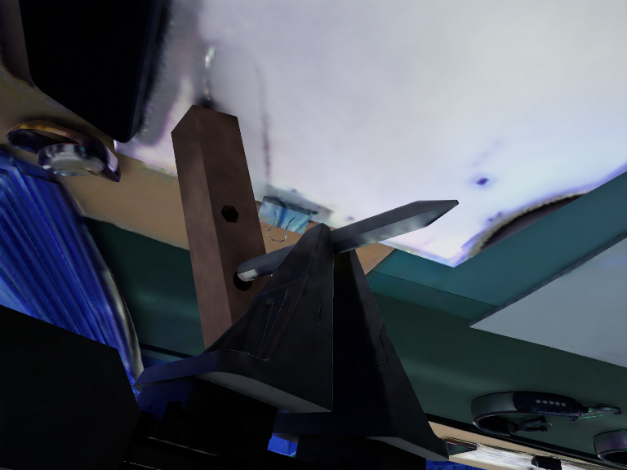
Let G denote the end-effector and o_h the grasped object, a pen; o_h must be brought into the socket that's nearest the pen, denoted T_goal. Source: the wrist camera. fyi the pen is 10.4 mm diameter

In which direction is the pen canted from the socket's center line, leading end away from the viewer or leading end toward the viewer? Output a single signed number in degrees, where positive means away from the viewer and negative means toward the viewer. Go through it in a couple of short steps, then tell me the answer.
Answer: Leading end at [244, 272]
50 mm back along its center line: [303, 252]
If it were straight, that would be at [306, 238]
The difference has a component of 8.5 px toward the viewer
At about 1.63 px/mm, that's 8.5 / 1.63 = 5.2 mm
Its rear end leans asin(5.2 / 50) = 6° that way, so its leading end points away from the viewer
=> 6

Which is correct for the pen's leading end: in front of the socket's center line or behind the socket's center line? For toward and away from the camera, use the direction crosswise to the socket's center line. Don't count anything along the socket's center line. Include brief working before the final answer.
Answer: Leading end at [244, 272], socket at [242, 280]
Gap along the axis ≈ 0.7 mm
Pushed straight in, it lands at [243, 272]
Its miss has a component of 3.9 px away from the viewer
Scale that way ≈ 1.61 px/mm
Offset = 3.9 / 1.61 = 2.4 mm
=> behind

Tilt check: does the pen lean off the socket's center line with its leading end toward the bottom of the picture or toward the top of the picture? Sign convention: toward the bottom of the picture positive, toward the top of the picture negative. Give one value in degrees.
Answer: -6

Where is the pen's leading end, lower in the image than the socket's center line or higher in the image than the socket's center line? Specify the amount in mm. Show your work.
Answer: Leading end at [244, 272], socket at [242, 280]
Gap along the axis ≈ 0.7 mm
Pushed straight in, it lands at [243, 272]
Its miss has a component of 6.5 px toward the top of the picture
Scale that way ≈ 1.95 px/mm
Offset = 6.5 / 1.95 = 3.3 mm
=> 3.3 mm higher
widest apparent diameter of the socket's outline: 22 px
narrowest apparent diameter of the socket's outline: 18 px
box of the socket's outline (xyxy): [233, 269, 252, 291]
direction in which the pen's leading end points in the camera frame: [-0.63, 0.24, 0.74]
